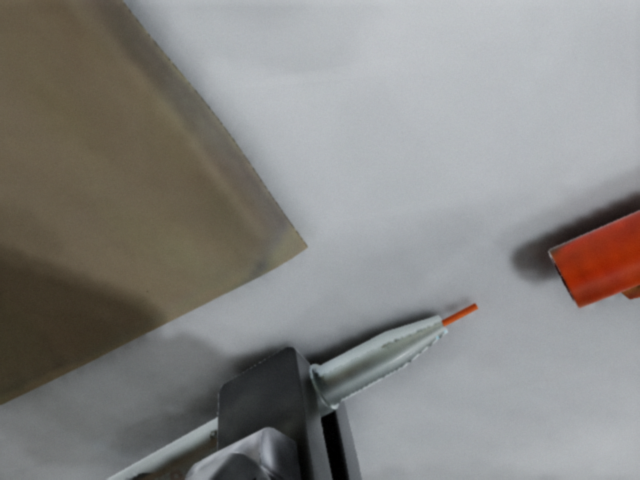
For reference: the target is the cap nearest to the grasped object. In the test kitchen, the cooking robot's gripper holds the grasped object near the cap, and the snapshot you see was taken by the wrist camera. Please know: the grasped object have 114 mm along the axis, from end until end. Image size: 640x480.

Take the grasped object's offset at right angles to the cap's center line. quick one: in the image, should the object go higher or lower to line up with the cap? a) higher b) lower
b

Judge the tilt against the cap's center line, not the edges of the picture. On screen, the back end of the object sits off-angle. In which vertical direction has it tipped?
Down

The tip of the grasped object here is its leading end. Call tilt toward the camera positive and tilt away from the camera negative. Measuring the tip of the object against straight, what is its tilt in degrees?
-4°
